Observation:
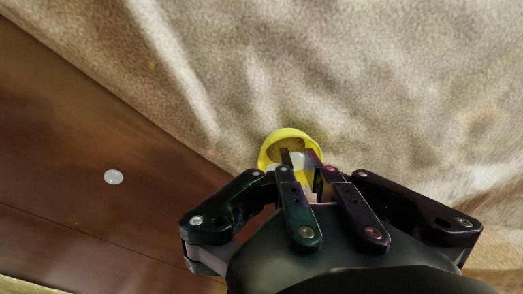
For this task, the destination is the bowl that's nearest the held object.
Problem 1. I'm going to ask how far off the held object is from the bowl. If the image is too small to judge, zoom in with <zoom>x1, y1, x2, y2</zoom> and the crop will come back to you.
<zoom>230, 120, 350, 240</zoom>
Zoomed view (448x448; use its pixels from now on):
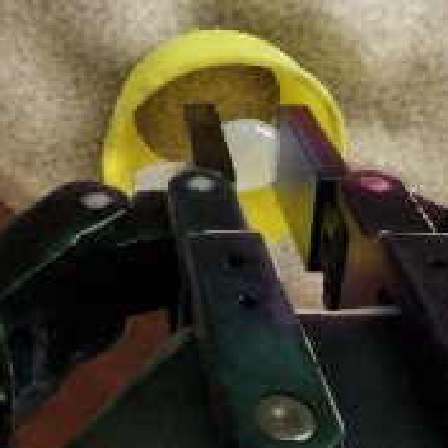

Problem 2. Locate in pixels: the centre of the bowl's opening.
[225, 164]

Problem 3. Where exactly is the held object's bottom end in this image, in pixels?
[241, 147]

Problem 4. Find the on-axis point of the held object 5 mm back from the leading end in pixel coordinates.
[245, 160]

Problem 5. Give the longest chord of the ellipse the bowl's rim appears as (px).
225 px

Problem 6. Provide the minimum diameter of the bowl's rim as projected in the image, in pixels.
182 px

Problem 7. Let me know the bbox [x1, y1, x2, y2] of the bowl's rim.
[113, 65, 336, 250]

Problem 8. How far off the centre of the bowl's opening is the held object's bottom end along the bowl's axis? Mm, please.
2.5 mm

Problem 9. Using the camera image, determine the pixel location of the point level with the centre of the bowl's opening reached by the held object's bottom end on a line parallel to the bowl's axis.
[239, 142]

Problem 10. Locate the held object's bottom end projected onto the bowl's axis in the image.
[227, 170]

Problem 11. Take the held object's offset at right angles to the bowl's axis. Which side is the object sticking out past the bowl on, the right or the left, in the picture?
right

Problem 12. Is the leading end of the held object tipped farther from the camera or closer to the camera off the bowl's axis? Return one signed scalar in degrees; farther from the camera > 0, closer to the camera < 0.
-1.1

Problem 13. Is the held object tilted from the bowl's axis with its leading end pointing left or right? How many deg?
right, 2.3°

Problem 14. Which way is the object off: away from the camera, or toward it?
toward

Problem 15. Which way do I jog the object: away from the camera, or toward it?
away

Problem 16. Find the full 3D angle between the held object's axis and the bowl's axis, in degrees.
2.6°
